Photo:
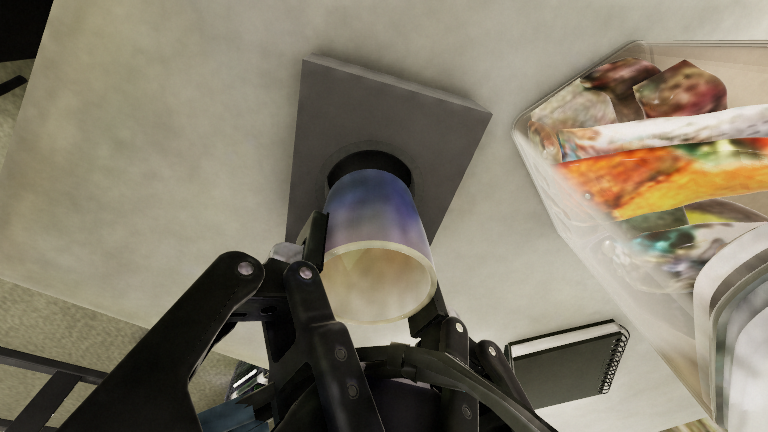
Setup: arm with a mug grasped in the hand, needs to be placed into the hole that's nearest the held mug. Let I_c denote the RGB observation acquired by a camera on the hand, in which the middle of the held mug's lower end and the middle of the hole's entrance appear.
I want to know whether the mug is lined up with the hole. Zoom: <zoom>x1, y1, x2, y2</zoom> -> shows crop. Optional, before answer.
<zoom>270, 60, 510, 300</zoom>
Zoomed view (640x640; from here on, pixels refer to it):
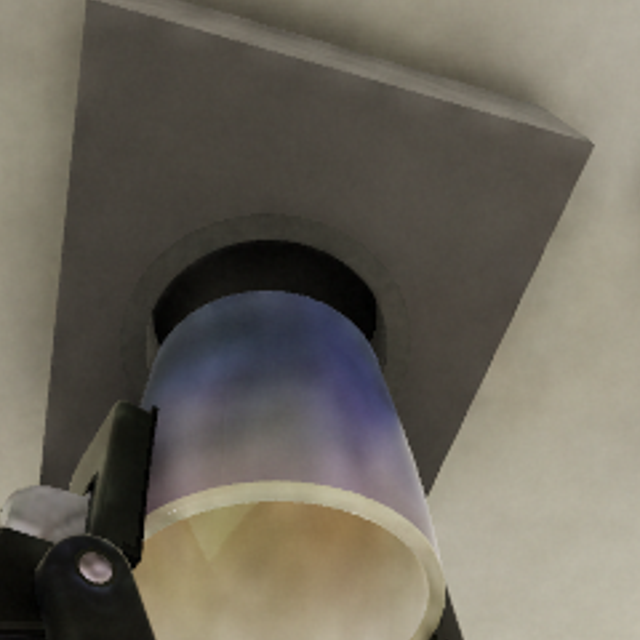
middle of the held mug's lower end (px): (266, 385)
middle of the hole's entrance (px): (268, 354)
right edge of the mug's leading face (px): (376, 380)
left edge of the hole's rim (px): (146, 361)
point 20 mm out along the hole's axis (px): (271, 400)
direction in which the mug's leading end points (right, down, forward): [-0.05, -0.63, 0.78]
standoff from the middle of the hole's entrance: 6.3 mm
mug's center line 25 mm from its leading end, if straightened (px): (270, 448)
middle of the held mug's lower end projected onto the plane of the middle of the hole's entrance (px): (265, 372)
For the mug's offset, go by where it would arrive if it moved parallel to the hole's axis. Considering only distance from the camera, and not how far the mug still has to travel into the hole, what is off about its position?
It is too far from the camera
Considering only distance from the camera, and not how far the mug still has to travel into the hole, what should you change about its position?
Move it closer to the camera
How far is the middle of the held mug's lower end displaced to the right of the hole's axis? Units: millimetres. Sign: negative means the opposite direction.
-0.9
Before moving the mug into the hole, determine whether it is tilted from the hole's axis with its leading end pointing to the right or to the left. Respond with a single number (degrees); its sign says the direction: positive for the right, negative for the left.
1.3
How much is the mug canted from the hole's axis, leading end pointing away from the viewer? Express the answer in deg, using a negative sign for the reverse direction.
-3.7
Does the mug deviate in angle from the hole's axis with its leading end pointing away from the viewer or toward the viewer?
toward
